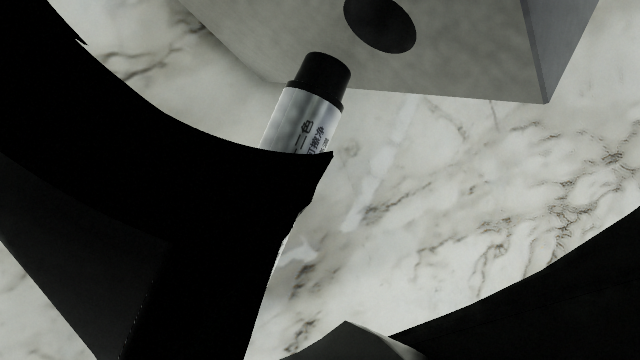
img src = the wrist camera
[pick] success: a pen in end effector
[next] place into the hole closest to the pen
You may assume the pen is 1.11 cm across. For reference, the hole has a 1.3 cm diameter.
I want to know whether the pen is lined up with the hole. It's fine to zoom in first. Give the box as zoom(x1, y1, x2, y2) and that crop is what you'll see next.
zoom(250, 0, 480, 230)
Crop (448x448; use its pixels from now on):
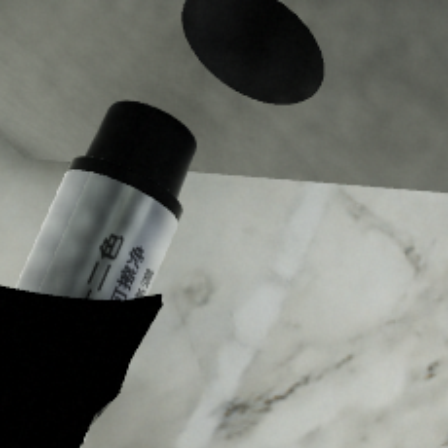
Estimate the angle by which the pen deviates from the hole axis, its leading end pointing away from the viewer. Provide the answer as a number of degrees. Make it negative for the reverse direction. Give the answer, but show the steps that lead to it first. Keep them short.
If it were straight, the pen would be seen about 64° from end-on
It's seen about 69° from end-on
Its rear end leans 69 - 64 = 5° away from the viewer, so its leading end points toward the viewer
Answer: -5
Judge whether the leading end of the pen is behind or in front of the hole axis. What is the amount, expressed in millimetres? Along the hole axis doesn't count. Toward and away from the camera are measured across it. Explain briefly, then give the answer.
Leading end at (154, 125), hole at (250, 48)
Gap along the axis ≈ 6.3 mm
Pushed straight in, it lands at (188, 71)
Its miss has a component of 53.8 px away from the viewer
Scale that way ≈ 6.61 px/mm
Offset = 53.8 / 6.61 = 8.1 mm
Answer: 8.1 mm behind
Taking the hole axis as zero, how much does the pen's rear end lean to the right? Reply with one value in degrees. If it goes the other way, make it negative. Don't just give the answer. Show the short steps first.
Leading end at (154, 125)
10 mm back along its center line: (111, 224)
If it were straight, that would be at (98, 214)
The difference has a component of 15.9 px to the right
At about 11.23 px/mm, that's 15.9 / 11.23 = 1.4 mm
Its rear end leans asin(1.4 / 10) = 8° that way, so its leading end points to the left
Answer: 8
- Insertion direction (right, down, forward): [0.50, -0.85, 0.16]
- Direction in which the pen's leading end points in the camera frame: [0.39, -0.92, 0.06]
